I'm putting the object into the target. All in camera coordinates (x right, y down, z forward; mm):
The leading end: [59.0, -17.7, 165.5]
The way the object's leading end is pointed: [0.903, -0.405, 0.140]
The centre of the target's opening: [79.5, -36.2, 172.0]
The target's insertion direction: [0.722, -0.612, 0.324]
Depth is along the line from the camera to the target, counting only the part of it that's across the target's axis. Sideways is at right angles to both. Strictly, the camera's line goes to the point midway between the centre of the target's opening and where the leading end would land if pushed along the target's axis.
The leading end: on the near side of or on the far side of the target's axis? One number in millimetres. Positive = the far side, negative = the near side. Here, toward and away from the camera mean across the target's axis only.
2.9
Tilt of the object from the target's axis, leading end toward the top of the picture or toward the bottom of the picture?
Down
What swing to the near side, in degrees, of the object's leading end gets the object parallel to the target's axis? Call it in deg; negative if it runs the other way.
-8
